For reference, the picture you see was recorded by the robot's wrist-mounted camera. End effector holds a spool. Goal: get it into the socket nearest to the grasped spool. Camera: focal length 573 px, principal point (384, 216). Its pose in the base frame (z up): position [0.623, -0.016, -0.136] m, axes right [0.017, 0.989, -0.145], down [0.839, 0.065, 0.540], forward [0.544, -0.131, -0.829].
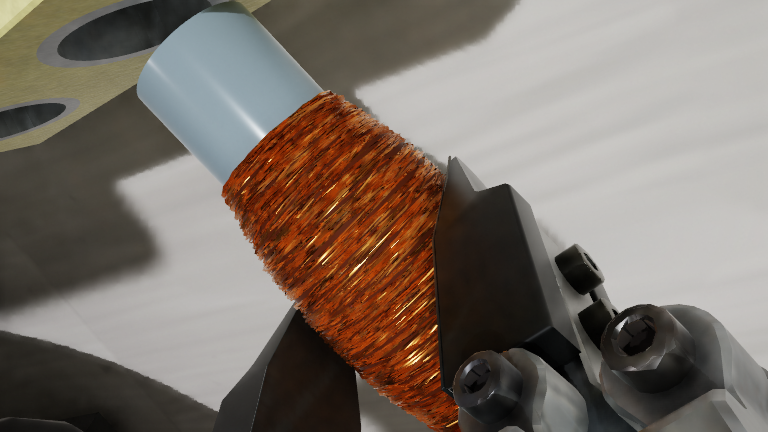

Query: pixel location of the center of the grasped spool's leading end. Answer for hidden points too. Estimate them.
(194, 54)
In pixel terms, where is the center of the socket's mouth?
(138, 30)
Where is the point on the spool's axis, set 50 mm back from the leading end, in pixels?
(385, 257)
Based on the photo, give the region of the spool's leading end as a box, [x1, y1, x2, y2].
[136, 1, 246, 102]
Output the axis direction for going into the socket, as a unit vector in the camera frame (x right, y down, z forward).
[-0.37, -0.92, -0.15]
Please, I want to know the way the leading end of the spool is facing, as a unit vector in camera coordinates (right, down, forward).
[-0.68, -0.73, -0.04]
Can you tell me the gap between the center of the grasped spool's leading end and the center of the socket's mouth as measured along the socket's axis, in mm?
7.2 mm
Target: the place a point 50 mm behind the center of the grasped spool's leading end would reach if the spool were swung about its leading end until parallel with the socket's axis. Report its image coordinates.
(303, 305)
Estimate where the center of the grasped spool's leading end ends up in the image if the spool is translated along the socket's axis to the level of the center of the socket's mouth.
(177, 15)
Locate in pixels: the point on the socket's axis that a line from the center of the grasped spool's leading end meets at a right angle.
(155, 69)
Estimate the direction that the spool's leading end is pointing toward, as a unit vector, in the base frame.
[-0.65, -0.72, -0.26]
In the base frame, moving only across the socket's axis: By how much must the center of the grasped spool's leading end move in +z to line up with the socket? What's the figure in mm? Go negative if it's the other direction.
2.6
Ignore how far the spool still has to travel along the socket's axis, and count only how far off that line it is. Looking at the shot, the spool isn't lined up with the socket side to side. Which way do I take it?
Left
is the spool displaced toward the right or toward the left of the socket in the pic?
toward the right
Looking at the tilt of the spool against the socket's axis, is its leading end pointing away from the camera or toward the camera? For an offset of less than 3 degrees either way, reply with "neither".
Away
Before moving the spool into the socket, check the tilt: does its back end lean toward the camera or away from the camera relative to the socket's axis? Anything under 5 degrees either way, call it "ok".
Toward
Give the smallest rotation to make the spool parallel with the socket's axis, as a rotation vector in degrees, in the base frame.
[7, 1, -21]
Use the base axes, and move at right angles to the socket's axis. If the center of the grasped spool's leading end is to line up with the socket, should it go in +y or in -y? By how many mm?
-y, 6.6 mm
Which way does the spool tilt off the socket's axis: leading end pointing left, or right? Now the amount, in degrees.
Left, 19.4 degrees
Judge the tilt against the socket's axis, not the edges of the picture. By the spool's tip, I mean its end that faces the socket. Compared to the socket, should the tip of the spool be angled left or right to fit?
Right.
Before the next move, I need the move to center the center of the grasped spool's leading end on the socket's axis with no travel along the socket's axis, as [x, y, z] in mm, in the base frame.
[2.1, -6.6, 2.6]
